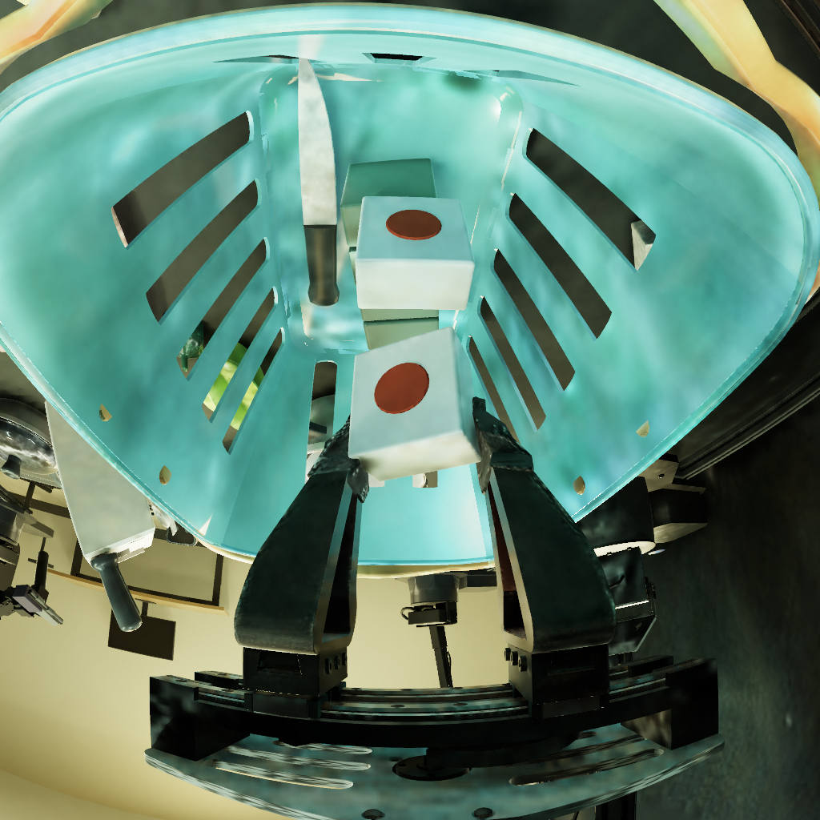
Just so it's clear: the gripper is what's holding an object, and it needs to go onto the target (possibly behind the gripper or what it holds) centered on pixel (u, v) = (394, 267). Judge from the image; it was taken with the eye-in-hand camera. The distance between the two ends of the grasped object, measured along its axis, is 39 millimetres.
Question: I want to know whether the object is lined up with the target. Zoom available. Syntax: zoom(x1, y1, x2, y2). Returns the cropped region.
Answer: zoom(270, 170, 610, 510)
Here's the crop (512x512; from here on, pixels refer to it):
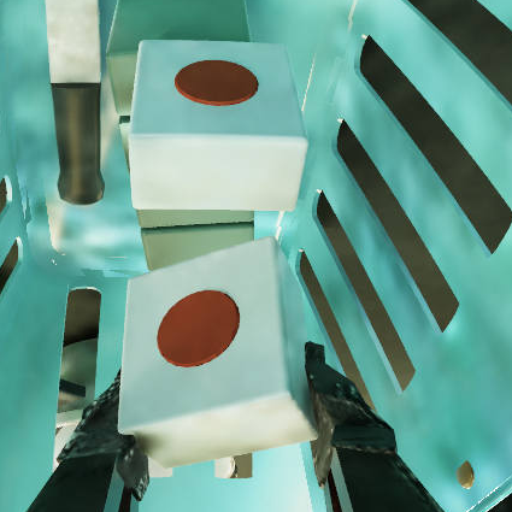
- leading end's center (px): [215, 281]
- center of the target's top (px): [188, 146]
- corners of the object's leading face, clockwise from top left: [126, 276], [274, 231], [302, 287], [166, 324]
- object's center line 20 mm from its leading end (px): [217, 355]
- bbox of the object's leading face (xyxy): [126, 231, 302, 324]
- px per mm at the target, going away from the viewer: 2.9
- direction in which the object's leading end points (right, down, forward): [-0.02, -0.84, 0.54]
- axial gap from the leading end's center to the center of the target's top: 45 mm
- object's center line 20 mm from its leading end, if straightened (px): [218, 355]
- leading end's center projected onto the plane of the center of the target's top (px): [210, 155]

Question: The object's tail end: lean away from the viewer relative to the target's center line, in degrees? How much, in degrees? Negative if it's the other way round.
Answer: -0.6

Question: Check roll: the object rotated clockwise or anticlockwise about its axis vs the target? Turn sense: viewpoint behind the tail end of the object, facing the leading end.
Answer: anticlockwise

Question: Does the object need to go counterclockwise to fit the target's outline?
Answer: No

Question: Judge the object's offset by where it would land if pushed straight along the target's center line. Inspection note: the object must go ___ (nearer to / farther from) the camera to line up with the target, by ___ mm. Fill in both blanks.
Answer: Nearer to, 3 mm

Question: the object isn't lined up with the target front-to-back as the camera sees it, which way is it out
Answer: back, away from the camera

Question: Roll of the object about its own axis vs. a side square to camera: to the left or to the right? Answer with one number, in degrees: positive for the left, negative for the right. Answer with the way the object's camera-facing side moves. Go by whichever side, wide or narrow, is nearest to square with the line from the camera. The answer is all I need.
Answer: 21.8

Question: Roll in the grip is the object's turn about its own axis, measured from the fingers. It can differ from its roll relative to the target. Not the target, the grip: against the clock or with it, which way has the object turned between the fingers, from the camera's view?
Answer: against

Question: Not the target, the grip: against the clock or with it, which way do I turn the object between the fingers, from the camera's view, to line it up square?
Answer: with
